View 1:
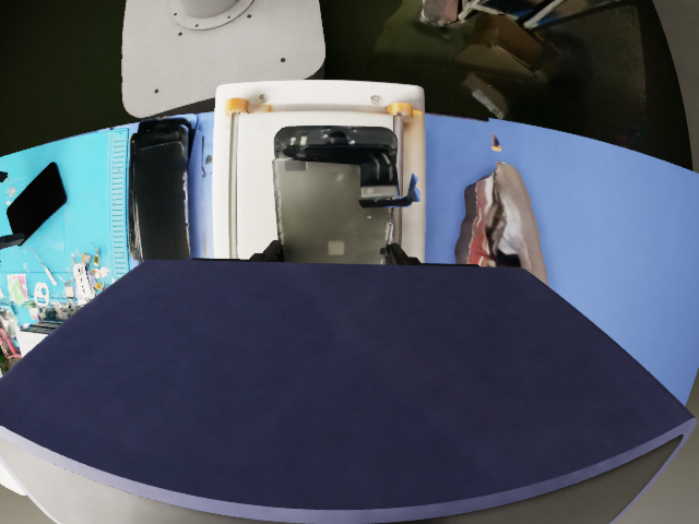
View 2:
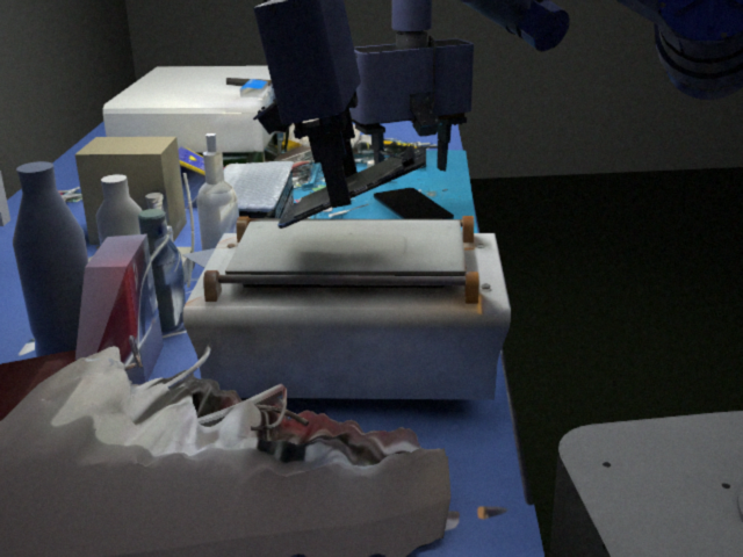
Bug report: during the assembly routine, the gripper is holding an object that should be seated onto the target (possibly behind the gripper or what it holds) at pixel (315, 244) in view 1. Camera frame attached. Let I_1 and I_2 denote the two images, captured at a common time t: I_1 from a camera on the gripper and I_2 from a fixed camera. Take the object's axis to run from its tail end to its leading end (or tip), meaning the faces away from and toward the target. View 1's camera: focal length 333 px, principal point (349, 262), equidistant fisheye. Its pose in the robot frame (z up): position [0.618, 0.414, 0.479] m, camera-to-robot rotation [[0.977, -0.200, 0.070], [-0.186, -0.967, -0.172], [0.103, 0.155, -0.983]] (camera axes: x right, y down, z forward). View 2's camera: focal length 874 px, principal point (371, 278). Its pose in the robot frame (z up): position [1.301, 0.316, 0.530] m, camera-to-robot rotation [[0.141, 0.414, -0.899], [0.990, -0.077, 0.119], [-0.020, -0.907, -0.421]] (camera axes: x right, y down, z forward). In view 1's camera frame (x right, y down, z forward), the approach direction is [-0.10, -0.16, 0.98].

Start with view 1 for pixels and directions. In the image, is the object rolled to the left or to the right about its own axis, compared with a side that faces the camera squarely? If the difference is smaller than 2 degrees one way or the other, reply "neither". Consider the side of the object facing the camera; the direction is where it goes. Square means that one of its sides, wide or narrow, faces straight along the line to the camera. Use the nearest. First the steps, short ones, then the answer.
Across its leading end, its midline runs from (281, 243) to (388, 244)
Square to the camera, that would run from (281, 243) to (388, 245)
So it's rolled about 1° to the left
Final answer: neither
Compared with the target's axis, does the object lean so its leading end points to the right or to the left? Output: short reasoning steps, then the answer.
Leading end at (335, 244)
10 mm back along its center line: (334, 253)
If it were straight, that would be at (336, 246)
The difference has a component of 1.2 px to the left
At about 1.9 px/mm, that's 1.2 / 1.9 = 0.6 mm
Its tail end leans asin(0.6 / 10) = 3° that way, so its leading end points to the right
Final answer: Right
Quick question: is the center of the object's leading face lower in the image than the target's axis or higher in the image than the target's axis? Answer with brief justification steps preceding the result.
Leading end at (335, 244), target at (315, 244)
Gap along the axis ≈ 52.8 mm
Pushed straight on, it lands at (330, 236)
Its miss has a component of 7.6 px toward the top of the picture
Scale that way ≈ 1.4 px/mm
Offset = 7.6 / 1.4 = 5.4 mm
Final answer: Higher
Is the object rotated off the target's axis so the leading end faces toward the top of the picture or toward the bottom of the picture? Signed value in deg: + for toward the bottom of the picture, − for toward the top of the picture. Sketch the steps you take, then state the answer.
Leading end at (335, 244)
10 mm back along its center line: (334, 253)
If it were straight, that would be at (336, 246)
The difference has a component of 7.8 px toward the bottom of the picture
At about 1.89 px/mm, that's 7.8 / 1.89 = 4.1 mm
Its tail end leans asin(4.1 / 10) = 24° that way, so its leading end points toward the top of the picture
Final answer: -24
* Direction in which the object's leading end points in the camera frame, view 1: [-0.03, -0.55, 0.83]
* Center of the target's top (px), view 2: (349, 243)
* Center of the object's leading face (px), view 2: (353, 189)
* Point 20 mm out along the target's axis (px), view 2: (349, 222)
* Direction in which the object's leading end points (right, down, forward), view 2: [0.43, 0.85, 0.30]
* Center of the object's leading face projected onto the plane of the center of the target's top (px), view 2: (355, 248)
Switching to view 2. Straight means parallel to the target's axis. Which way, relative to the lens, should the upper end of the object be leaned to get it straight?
Toward the lens
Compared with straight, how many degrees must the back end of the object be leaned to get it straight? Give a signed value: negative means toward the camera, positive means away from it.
-6°
